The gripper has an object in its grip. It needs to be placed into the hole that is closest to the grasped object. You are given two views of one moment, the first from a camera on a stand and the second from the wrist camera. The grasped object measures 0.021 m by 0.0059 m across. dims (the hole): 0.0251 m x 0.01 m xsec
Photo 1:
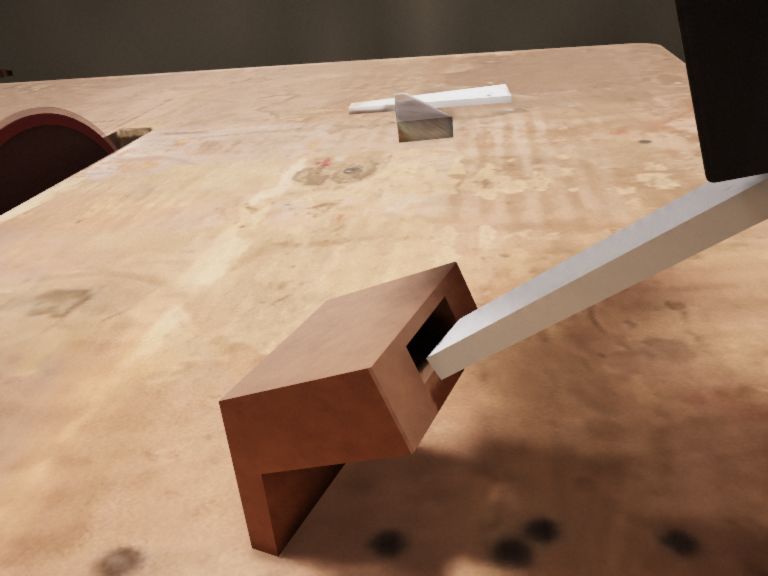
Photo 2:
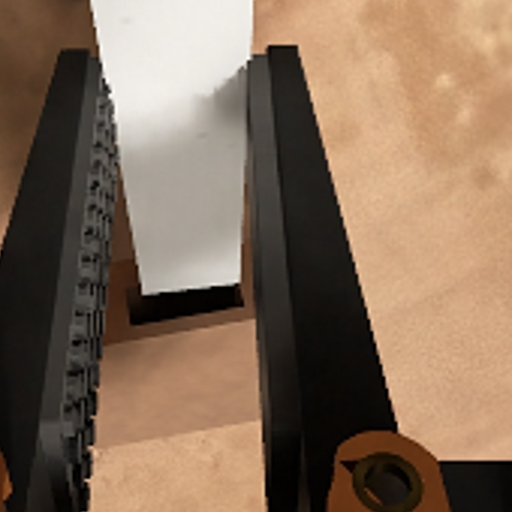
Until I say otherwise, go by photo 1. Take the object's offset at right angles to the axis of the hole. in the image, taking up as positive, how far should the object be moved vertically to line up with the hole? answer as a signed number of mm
+3.1 mm
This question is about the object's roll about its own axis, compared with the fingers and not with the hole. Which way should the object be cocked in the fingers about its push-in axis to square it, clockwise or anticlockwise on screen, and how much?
clockwise, 6.8°
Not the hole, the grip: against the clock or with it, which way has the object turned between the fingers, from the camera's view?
against
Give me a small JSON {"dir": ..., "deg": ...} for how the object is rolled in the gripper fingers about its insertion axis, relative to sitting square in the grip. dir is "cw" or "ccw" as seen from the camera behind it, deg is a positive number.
{"dir": "ccw", "deg": 6.8}
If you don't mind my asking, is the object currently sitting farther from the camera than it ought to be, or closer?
closer
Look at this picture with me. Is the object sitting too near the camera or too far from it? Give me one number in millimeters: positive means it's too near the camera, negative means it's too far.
+0.7 mm
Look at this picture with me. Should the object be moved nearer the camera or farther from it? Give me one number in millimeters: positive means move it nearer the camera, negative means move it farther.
-0.7 mm
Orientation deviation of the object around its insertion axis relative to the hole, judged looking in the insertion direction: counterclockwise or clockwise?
clockwise
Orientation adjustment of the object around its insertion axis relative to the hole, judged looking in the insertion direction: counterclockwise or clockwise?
counterclockwise
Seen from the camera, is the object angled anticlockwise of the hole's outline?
No
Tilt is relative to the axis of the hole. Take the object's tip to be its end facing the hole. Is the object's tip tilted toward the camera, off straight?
No.
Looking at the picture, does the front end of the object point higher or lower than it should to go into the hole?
lower
